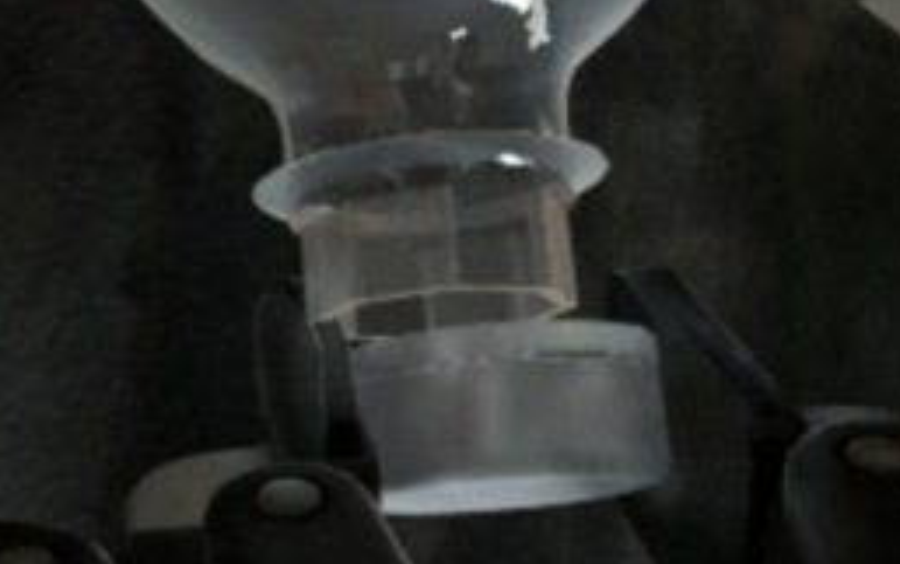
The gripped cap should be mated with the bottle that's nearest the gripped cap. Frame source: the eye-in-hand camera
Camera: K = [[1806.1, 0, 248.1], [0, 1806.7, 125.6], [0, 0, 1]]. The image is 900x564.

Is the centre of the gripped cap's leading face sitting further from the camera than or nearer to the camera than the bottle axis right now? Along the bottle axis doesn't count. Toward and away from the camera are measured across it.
further

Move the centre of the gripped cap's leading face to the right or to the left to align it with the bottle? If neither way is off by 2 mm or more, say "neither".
left

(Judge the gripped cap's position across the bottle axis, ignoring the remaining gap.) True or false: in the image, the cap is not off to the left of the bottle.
True
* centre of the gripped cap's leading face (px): x=488, y=354
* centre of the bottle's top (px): x=443, y=315
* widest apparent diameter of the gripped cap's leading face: 331 px
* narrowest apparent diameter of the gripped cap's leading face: 58 px
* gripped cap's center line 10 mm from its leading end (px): x=500, y=469
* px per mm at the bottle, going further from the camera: 2.3
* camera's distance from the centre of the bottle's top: 15.8 cm
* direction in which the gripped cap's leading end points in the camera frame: [-0.07, -0.95, 0.31]
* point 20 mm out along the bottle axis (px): x=467, y=551
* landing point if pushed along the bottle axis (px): x=484, y=317
